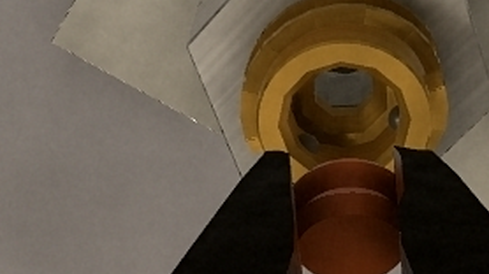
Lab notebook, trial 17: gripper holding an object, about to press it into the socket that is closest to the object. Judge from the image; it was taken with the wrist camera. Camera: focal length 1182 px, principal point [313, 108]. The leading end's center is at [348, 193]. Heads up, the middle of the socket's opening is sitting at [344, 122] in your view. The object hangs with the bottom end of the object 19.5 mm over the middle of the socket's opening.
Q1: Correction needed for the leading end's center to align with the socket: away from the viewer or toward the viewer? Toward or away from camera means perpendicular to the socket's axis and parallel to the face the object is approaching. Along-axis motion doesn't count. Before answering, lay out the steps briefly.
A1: Leading end at [348, 193], socket at [344, 122]
Gap along the axis ≈ 19.5 mm
Pushed straight in, it lands at [346, 107]
Its miss has a component of 15.5 px toward the viewer
Scale that way ≈ 7.97 px/mm
Offset = 15.5 / 7.97 = 1.9 mm
Answer: Away
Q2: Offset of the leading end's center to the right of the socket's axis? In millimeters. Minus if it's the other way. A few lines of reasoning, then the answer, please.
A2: Leading end at [348, 193], socket at [344, 122]
Gap along the axis ≈ 19.5 mm
Pushed straight in, it lands at [346, 107]
Its miss has a component of 2.0 px to the right
Scale that way ≈ 8.88 px/mm
Offset = 2.0 / 8.88 = 0.2 mm
Answer: 0.2
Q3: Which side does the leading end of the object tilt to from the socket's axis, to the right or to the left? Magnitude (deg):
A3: Left, 1°
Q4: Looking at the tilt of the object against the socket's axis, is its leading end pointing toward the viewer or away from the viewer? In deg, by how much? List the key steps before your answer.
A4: If it were straight, the object would be seen about 30° from end-on
It's seen about 48° from end-on
Its tail end leans 48 - 30 = 18° away from the viewer, so its leading end points toward the viewer
Answer: Toward, 18°
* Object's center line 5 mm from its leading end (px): [350, 233]
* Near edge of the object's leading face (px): [347, 151]
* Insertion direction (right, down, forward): [0.01, -0.43, 0.90]
